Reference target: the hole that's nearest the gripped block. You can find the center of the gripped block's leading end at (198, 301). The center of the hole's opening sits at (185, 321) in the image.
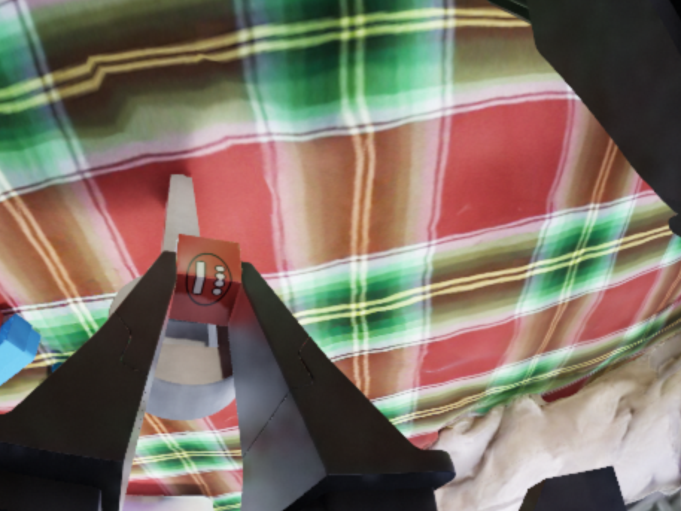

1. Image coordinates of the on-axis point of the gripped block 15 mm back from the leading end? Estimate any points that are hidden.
(207, 263)
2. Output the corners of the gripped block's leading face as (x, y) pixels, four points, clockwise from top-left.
(169, 277), (226, 286), (228, 327), (166, 319)
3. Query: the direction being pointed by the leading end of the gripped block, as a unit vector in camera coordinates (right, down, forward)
[-0.20, 0.75, 0.63]
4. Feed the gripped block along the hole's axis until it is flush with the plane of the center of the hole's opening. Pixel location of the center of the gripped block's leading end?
(195, 313)
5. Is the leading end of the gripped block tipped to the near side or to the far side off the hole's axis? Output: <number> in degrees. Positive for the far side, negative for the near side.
-1
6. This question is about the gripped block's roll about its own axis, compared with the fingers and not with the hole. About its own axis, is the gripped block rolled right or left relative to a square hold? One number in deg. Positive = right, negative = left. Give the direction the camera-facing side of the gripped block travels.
0
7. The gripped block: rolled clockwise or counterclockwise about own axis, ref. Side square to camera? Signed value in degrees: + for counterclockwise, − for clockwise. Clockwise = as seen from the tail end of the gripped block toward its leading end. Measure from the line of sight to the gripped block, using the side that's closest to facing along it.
9
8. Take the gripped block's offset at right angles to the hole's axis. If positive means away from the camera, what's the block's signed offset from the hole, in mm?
+4.1 mm
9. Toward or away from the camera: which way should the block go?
Toward the camera
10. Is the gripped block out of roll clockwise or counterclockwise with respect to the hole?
Clockwise
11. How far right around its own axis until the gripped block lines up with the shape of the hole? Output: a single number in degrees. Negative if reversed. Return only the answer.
3
